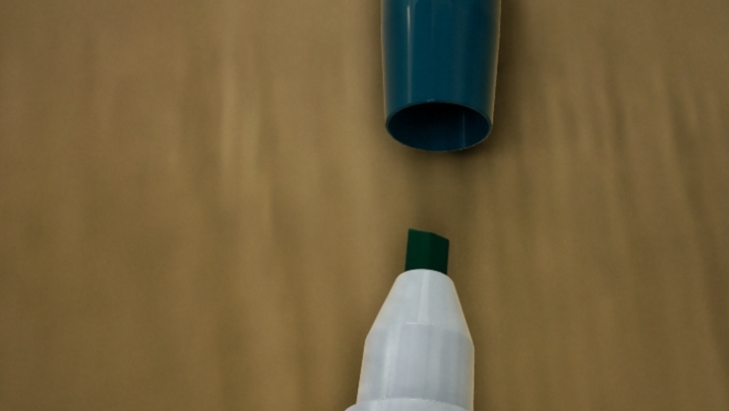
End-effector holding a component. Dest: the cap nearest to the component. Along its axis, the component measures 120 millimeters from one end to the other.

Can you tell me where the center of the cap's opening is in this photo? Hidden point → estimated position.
(438, 127)

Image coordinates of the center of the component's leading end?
(424, 227)

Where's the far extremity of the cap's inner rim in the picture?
(437, 150)

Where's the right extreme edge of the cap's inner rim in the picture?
(489, 128)

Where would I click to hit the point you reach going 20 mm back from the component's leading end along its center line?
(411, 387)

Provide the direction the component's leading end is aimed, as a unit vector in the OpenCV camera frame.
[0.07, -0.88, 0.47]

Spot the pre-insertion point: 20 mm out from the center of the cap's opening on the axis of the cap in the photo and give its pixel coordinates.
(435, 271)

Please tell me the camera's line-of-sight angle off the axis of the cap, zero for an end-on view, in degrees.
61.6°

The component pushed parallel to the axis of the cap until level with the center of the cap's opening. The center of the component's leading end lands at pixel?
(427, 91)

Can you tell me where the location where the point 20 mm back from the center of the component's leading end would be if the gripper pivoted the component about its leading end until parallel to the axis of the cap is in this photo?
(421, 394)

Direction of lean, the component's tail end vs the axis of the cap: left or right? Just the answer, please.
Left

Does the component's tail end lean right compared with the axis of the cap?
No

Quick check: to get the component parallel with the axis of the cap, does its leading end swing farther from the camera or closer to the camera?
Closer

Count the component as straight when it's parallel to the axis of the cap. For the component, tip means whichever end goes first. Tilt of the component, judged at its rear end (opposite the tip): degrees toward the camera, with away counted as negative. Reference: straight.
6.3°

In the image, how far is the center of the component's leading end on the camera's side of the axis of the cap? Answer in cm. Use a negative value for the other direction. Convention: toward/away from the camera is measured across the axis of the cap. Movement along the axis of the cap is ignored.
0.9

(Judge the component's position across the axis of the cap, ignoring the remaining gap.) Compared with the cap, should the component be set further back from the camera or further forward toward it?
Further back
